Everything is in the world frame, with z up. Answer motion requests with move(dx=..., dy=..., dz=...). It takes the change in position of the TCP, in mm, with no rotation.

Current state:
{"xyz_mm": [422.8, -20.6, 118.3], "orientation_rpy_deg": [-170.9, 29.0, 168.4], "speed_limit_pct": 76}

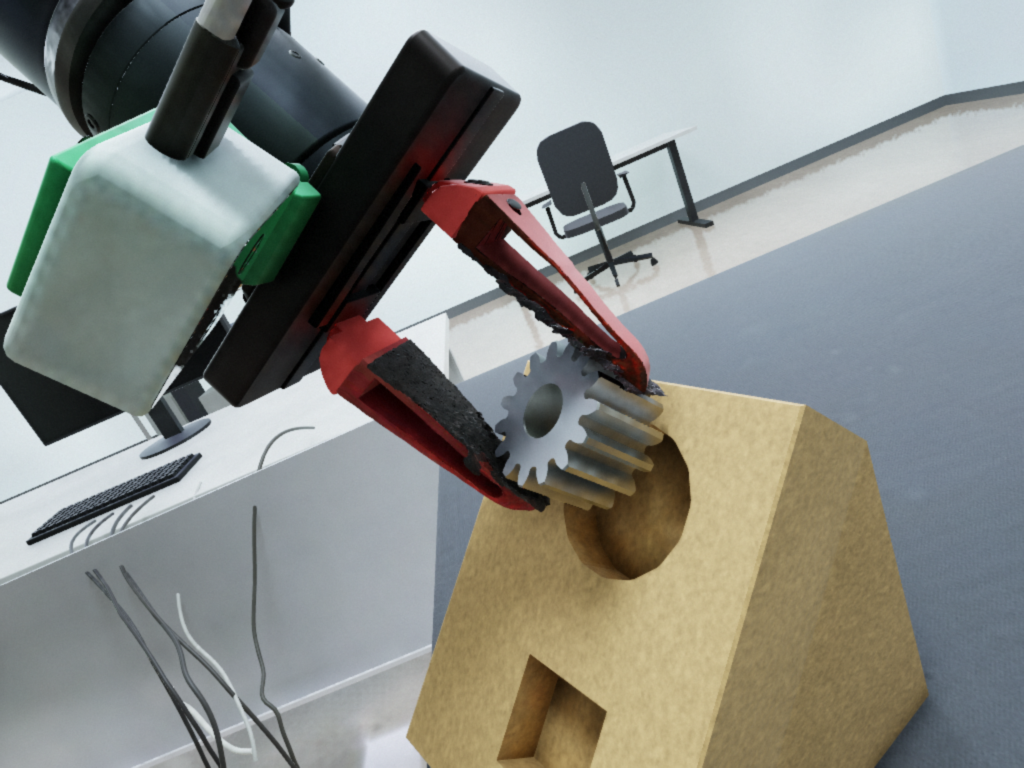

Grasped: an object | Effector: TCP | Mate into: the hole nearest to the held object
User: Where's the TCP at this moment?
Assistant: [422.8, -20.6, 118.3]
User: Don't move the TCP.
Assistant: move(dx=0.0, dy=0.0, dz=0.0)
